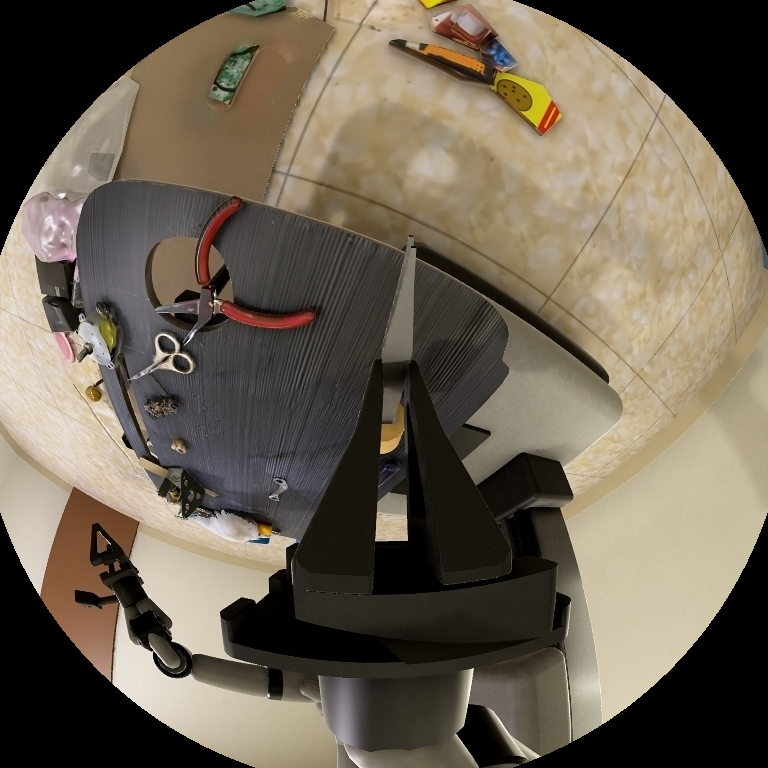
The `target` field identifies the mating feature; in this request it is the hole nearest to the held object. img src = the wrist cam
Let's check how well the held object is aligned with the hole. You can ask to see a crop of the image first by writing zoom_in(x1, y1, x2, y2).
zoom_in(320, 350, 420, 450)
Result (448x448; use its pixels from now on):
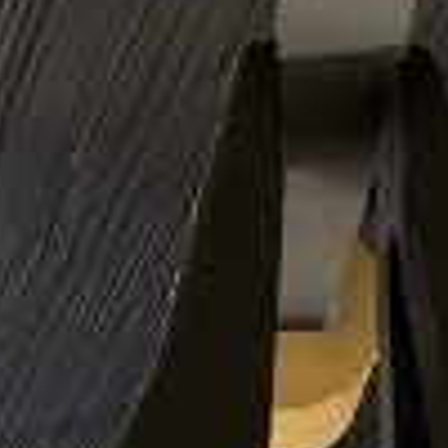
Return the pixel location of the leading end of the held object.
(300, 306)
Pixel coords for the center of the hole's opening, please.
(279, 306)
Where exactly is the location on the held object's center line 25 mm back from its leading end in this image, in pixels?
(311, 229)
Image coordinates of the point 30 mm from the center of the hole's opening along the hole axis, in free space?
(283, 229)
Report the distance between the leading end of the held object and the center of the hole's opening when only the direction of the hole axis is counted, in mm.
0.5
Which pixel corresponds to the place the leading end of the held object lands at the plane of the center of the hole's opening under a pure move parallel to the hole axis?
(300, 307)
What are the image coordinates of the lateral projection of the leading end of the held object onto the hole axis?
(279, 304)
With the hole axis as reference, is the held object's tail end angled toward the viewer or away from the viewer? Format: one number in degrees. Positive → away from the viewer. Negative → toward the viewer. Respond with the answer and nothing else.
4
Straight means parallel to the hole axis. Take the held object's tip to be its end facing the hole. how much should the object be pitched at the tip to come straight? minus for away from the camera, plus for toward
-4°
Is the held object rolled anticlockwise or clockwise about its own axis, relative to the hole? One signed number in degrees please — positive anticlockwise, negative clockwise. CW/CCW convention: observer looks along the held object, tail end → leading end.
2
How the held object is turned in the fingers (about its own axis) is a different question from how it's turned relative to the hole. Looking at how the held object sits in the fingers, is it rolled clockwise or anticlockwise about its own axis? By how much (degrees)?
2° anticlockwise
